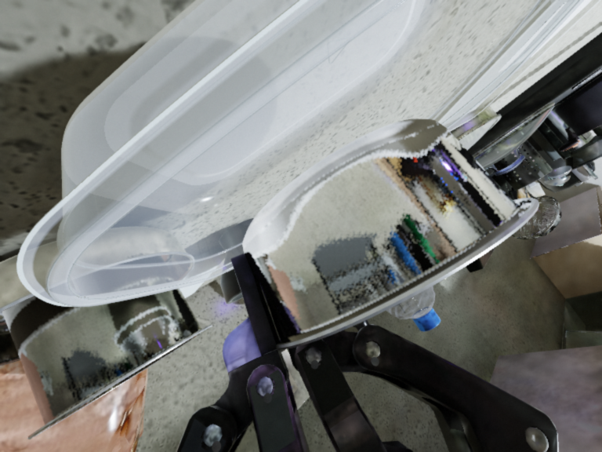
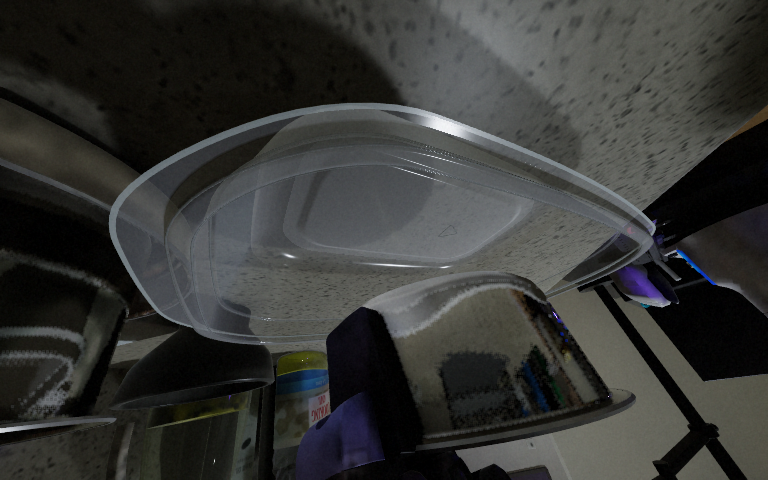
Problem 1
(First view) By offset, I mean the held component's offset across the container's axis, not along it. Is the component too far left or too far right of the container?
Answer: left
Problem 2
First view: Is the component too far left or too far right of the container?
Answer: left
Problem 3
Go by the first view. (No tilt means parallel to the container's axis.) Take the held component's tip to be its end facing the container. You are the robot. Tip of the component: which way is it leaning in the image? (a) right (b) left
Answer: a
